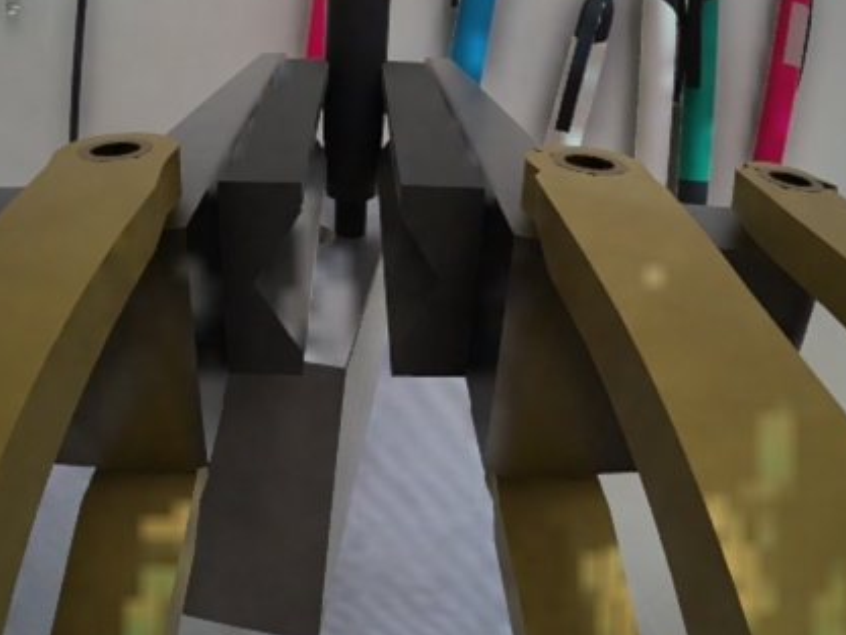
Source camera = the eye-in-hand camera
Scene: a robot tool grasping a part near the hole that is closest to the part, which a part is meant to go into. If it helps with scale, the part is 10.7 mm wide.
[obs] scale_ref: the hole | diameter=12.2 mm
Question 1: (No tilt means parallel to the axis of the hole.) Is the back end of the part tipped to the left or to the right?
left

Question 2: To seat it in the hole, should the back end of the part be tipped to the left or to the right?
right

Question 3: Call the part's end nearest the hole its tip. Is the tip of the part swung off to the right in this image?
Yes.

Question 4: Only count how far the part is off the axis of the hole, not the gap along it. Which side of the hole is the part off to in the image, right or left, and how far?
Right, 9.0 mm

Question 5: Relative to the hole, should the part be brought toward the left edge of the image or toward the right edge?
It should be brought toward the left edge.
